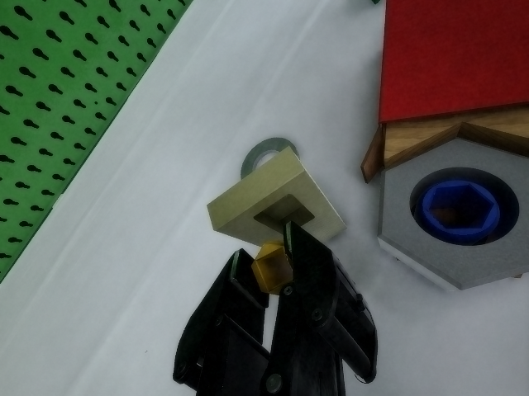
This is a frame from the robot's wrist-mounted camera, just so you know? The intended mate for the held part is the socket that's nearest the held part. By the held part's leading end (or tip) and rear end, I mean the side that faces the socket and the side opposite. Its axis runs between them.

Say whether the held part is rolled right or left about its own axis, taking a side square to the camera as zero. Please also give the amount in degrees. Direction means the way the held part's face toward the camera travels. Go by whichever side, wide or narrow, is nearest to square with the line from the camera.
Left, 19.4°

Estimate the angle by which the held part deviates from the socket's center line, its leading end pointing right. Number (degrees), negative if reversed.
-0.2

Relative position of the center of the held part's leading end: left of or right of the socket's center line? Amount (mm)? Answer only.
Left, 11 mm

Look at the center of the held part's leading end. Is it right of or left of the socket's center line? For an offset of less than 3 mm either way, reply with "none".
Left

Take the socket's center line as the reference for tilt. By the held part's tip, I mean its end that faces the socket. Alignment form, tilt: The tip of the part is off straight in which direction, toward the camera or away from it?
The tip is off straight by 14.9° toward the camera.

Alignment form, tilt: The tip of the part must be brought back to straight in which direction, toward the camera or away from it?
The tip must be brought back 14.9° away from the camera.

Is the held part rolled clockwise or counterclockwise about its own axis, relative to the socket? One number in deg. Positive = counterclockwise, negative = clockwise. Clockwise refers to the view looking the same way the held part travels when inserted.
1.9

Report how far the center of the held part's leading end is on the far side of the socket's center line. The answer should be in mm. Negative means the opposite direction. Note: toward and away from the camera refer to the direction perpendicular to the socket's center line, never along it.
-4

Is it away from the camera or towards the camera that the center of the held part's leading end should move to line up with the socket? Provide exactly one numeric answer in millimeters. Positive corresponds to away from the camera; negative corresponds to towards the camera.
4
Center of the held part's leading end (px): (279, 240)
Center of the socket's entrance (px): (287, 217)
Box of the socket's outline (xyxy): [251, 192, 315, 235]
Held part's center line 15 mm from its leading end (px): (289, 263)
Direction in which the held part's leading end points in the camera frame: [-0.41, -0.86, 0.31]
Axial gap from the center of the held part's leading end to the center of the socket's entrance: 14 mm
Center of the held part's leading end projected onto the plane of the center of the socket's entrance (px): (271, 222)
